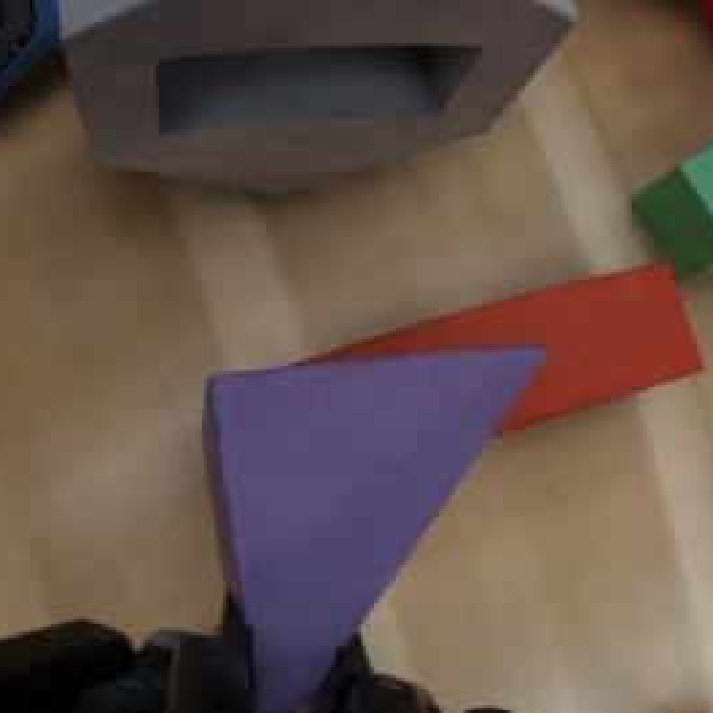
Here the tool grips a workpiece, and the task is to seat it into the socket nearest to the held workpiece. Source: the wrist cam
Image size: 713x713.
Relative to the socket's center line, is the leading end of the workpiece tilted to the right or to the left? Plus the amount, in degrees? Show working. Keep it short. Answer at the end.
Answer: Leading end at [366, 383]
50 mm back along its center line: [407, 601]
If it were straight, that would be at [396, 601]
The difference has a component of 10.3 px to the right
At about 4.46 px/mm, that's 10.3 / 4.46 = 2.3 mm
Its rear end leans asin(2.3 / 50) = 3° that way, so its leading end points to the left
Answer: Left, 3°
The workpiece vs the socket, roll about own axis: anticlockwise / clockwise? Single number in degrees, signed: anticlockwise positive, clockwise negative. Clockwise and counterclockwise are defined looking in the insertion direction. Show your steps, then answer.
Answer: Across its leading end, its midline runs from [202, 403] to [515, 369]
Matched to the socket, that would run from [202, 404] to [517, 367]
So it's rolled about 2° clockwise
Answer: -2
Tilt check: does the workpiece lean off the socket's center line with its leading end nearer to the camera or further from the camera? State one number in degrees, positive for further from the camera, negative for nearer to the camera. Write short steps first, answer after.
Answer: If it were straight, the workpiece would be seen about 82° from end-on
It's seen about 73° from end-on
Its rear end leans 82 - 73 = 9° nearer to the camera, so its leading end points further from the camera
Answer: 9
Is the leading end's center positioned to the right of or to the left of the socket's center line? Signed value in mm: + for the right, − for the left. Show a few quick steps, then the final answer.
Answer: Leading end at [366, 383], socket at [314, 86]
Gap along the axis ≈ 76.1 mm
Pushed straight in, it lands at [313, 86]
Its miss has a component of 0.4 px to the left
Scale that way ≈ 4.12 px/mm
Offset = 0.4 / 4.12 = 0.1 mm
Answer: -0.1
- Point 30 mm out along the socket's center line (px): [335, 194]
